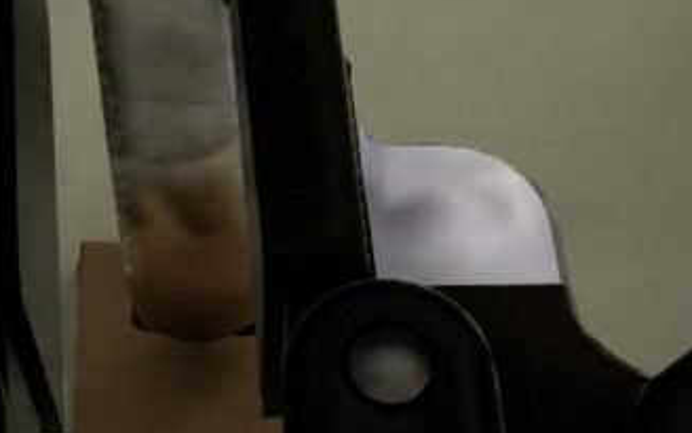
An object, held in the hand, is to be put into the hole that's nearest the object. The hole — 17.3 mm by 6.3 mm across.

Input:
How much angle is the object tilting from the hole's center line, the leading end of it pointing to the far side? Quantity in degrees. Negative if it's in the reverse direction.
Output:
14
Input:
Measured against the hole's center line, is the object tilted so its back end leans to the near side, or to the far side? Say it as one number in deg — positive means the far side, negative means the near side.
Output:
-14
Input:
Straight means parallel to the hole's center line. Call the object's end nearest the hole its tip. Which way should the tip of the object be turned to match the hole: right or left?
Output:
Left
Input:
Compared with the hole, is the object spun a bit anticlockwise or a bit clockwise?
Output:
anticlockwise
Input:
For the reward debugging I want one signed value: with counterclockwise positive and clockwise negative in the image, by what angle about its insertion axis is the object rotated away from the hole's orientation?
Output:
5°
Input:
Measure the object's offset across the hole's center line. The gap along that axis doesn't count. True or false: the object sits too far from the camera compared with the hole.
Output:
False
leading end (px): (204, 329)
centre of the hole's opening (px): (202, 312)
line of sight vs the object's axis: 18°
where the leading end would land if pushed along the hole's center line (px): (202, 344)
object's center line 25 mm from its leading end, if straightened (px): (217, 211)
